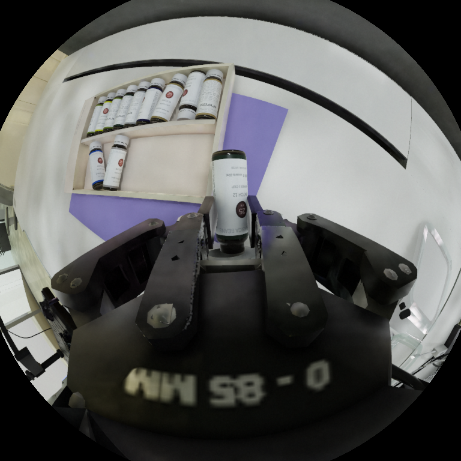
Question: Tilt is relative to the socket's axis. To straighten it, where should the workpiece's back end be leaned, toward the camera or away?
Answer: It should be leaned away from the camera.
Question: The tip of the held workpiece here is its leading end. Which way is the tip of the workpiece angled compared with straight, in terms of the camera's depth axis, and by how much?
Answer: Away from the camera, 7°
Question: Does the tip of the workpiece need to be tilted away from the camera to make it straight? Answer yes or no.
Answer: no
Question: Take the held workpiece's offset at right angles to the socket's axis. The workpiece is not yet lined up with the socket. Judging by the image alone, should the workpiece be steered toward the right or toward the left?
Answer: Toward the left
